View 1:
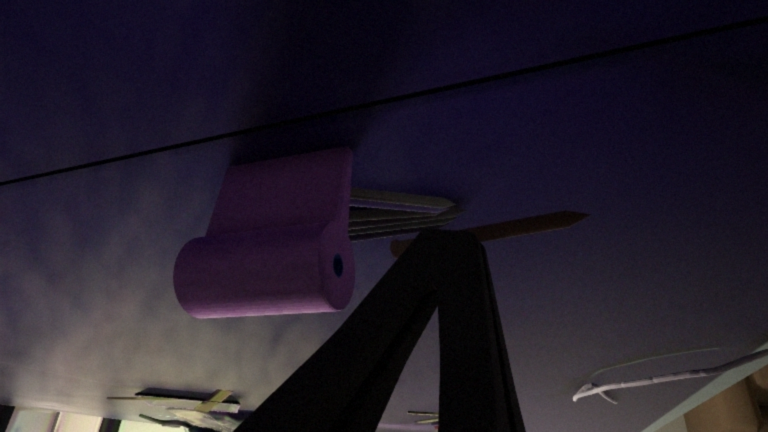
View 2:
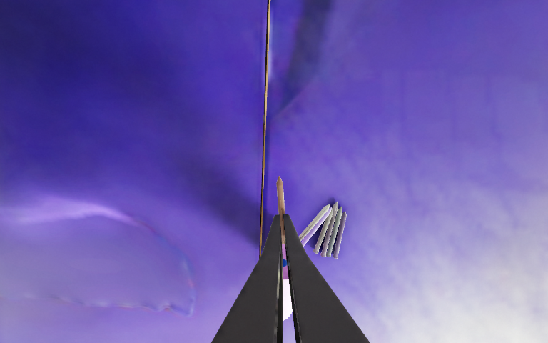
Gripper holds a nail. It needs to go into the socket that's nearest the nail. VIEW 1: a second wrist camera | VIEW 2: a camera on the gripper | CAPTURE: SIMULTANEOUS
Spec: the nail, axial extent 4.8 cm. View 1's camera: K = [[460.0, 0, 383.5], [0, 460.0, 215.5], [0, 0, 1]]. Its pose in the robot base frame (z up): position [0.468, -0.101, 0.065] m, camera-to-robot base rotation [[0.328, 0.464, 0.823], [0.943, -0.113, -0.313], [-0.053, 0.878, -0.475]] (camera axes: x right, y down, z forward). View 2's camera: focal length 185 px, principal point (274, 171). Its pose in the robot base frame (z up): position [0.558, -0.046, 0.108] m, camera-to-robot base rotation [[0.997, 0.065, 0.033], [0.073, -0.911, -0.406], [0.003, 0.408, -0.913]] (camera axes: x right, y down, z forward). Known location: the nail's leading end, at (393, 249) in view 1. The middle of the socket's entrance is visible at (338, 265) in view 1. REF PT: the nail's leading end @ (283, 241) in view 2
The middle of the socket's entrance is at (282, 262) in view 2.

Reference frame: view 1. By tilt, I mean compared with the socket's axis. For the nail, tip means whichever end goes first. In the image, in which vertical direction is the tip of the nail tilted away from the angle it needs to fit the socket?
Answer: Down

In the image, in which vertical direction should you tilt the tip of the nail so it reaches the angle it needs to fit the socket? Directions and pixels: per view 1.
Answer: Up

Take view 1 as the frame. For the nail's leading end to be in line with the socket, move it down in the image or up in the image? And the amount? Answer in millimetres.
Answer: down, 3 mm

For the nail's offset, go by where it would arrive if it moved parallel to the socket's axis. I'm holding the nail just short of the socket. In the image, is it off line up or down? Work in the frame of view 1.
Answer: up

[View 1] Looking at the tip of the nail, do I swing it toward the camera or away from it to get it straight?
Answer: Toward

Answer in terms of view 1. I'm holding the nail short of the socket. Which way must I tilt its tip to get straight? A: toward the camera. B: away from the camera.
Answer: A
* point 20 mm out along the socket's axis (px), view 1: (408, 259)
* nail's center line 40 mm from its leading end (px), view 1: (551, 221)
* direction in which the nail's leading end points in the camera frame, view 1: [-0.88, 0.19, 0.43]
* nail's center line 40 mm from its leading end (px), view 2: (279, 188)
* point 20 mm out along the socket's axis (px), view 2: (285, 240)
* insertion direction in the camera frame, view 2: [-0.07, 0.91, 0.41]
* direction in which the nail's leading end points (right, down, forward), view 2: [0.08, 0.91, 0.40]
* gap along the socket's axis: 16 mm
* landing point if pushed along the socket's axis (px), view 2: (281, 258)
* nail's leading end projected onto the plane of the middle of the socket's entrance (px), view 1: (338, 254)

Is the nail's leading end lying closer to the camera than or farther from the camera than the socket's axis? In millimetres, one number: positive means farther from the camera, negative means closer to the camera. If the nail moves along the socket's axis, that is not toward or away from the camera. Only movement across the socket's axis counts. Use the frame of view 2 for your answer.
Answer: +3

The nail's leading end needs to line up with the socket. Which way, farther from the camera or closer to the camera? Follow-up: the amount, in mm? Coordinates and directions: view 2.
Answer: closer, 3 mm
